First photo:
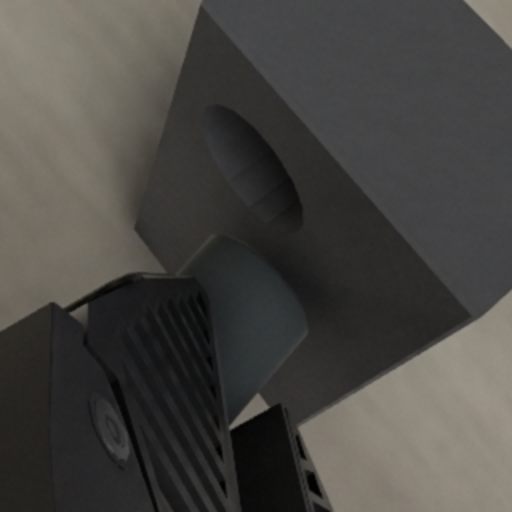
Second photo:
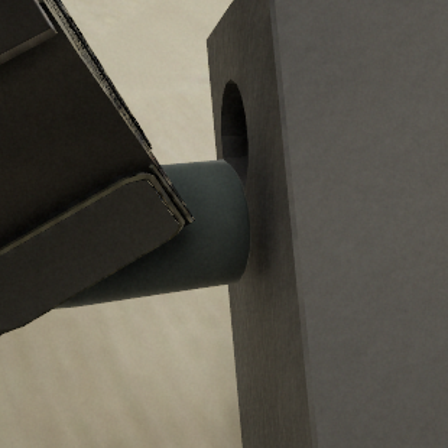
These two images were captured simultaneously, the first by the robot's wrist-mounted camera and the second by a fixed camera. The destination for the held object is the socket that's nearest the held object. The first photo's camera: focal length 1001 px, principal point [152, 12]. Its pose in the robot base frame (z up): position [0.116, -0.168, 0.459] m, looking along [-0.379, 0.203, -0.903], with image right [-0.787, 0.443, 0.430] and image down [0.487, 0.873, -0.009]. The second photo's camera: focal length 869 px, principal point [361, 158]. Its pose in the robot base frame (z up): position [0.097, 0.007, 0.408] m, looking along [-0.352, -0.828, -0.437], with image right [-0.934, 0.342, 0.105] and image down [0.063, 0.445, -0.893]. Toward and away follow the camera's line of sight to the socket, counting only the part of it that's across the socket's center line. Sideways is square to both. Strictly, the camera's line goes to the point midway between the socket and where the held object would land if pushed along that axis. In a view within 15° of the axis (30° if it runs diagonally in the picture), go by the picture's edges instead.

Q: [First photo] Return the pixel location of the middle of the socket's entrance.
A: [250, 169]
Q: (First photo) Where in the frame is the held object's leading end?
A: [261, 281]
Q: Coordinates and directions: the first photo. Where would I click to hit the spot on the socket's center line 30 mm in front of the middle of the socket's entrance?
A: [60, 308]
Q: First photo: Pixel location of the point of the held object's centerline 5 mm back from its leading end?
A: [236, 306]
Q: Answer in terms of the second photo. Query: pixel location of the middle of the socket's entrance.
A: [233, 138]
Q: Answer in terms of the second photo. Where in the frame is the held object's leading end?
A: [232, 221]
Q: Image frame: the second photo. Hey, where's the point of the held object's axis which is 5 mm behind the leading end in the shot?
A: [199, 224]
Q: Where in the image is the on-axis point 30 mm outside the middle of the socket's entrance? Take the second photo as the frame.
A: [37, 149]
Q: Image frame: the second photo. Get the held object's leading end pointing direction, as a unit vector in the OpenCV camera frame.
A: [0.89, -0.08, 0.46]
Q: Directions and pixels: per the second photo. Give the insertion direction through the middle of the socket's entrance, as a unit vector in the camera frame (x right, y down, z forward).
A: [0.93, -0.06, 0.35]
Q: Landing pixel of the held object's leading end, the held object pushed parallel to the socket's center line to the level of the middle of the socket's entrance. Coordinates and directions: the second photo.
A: [256, 218]
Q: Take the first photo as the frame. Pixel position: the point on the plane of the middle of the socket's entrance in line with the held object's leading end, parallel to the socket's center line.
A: [281, 265]
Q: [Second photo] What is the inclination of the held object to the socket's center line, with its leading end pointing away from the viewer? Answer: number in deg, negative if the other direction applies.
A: 6
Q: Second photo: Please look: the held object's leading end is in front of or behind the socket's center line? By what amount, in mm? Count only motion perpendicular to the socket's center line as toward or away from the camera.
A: 12.0 mm in front
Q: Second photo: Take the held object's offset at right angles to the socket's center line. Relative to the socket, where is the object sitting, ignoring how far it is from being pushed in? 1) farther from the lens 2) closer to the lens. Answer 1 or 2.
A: 2
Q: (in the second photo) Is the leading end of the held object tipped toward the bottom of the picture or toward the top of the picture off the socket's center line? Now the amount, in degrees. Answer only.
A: 1° up
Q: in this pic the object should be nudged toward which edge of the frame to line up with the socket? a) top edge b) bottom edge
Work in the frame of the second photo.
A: a
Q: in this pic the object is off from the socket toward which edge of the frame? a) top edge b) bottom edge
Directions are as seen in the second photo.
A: b
